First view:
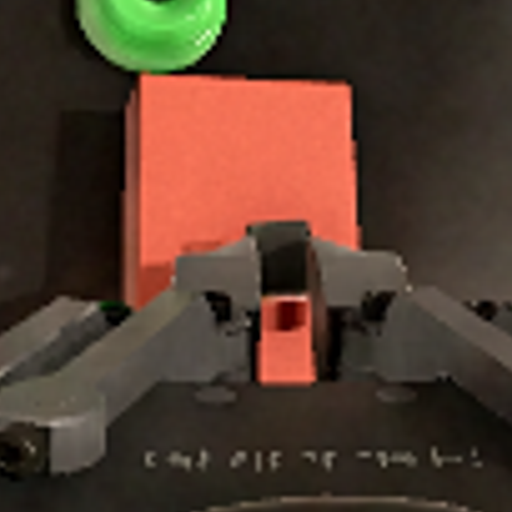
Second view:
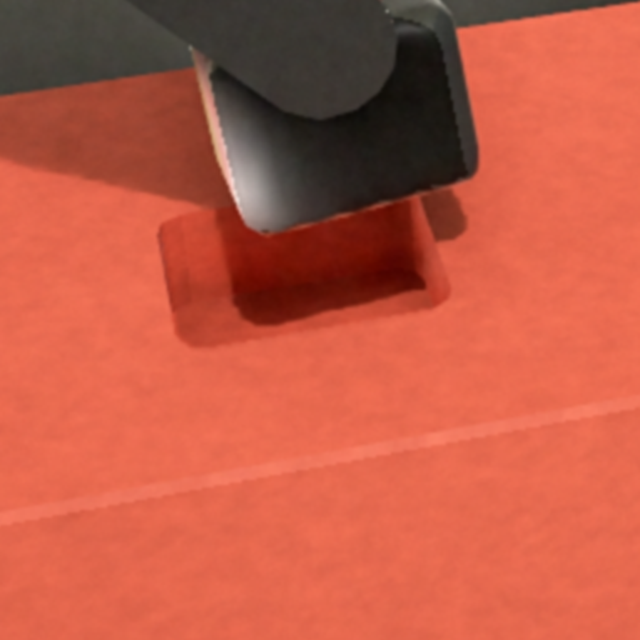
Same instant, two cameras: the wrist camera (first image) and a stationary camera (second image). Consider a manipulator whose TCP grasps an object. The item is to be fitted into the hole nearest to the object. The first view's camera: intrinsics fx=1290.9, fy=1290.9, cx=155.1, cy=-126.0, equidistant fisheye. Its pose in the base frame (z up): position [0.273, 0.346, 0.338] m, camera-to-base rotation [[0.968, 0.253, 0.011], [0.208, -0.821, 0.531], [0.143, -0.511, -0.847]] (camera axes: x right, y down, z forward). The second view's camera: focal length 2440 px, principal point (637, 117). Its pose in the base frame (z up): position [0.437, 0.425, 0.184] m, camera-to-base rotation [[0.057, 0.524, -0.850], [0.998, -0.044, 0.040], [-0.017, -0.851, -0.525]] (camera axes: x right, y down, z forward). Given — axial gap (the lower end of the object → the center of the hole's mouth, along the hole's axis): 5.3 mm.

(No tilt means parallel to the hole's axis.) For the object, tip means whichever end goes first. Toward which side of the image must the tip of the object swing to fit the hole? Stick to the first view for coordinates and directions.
Left
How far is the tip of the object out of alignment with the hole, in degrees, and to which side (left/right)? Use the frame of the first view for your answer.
11.4 degrees, right
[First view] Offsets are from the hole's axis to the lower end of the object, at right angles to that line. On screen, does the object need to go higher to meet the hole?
No
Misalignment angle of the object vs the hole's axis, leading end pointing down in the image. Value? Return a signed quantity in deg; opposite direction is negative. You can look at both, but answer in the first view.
-5.2
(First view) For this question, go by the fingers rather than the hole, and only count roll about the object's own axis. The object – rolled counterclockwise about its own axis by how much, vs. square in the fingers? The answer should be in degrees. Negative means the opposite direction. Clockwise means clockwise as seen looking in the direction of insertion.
4.7
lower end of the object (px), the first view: (277, 266)
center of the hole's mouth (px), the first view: (268, 289)
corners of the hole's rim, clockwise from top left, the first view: (231, 248), (302, 250), (305, 330), (233, 329)
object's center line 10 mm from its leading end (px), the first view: (279, 257)
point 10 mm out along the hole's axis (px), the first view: (280, 277)
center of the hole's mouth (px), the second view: (301, 260)
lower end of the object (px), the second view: (352, 181)
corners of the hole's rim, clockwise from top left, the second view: (153, 218), (412, 177), (457, 304), (178, 352)
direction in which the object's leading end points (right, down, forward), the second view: [0.16, 0.92, 0.37]
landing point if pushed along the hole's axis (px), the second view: (359, 256)
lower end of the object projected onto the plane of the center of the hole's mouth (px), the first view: (271, 272)
